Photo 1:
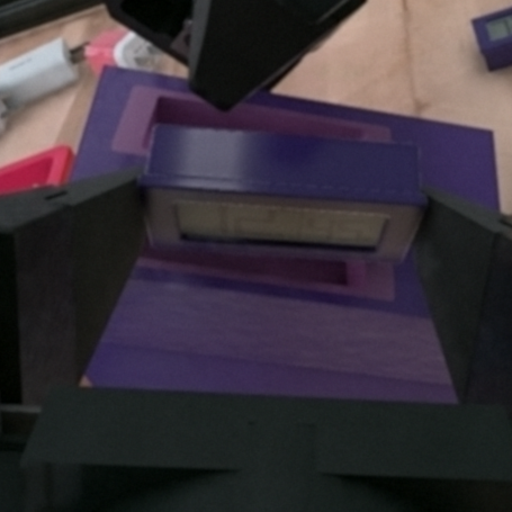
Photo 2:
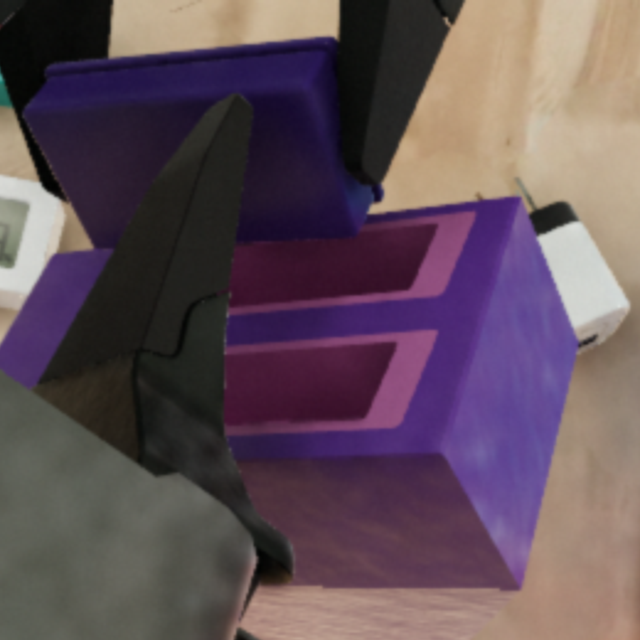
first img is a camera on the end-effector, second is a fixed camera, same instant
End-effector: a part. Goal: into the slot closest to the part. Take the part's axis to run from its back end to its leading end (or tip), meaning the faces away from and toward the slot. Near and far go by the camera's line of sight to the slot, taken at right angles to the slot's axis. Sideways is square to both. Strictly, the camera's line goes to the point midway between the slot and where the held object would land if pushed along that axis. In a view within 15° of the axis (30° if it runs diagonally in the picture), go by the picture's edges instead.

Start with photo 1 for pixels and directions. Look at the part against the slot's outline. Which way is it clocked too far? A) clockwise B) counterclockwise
B
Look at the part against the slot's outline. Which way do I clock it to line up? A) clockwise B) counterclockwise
A
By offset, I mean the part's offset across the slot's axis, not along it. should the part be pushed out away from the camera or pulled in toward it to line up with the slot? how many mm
pushed out away from the camera, 1 mm
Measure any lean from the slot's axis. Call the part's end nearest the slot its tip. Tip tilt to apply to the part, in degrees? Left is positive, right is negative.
+5.1°
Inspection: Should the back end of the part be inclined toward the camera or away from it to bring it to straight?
The back end should be inclined 6.7° away from the camera.
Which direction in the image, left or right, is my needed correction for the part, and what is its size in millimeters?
Left, 7 mm
